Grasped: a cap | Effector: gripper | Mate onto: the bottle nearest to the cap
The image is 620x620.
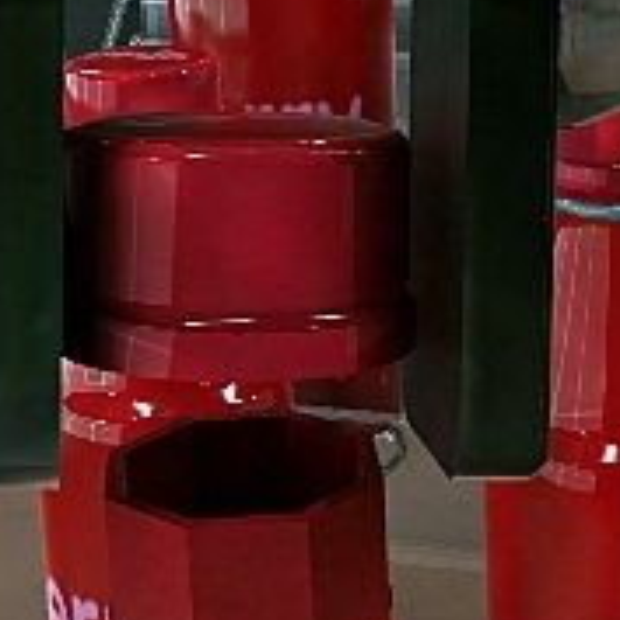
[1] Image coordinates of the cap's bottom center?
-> (232, 340)
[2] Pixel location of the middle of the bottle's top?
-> (242, 464)
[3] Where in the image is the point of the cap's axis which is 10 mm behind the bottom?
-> (233, 217)
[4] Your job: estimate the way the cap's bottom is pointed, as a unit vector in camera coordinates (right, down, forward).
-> [-0.01, 0.99, 0.12]
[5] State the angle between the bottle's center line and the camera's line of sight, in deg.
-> 66
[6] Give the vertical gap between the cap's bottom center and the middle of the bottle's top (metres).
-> 0.0110
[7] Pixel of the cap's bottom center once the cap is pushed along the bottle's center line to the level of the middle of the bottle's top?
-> (241, 467)
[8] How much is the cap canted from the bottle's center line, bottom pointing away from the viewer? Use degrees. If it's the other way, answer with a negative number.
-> -8
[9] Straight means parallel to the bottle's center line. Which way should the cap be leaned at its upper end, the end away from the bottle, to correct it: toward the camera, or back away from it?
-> Toward the camera
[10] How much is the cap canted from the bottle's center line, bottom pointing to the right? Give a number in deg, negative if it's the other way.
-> -4
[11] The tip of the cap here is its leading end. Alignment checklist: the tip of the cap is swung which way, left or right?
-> left
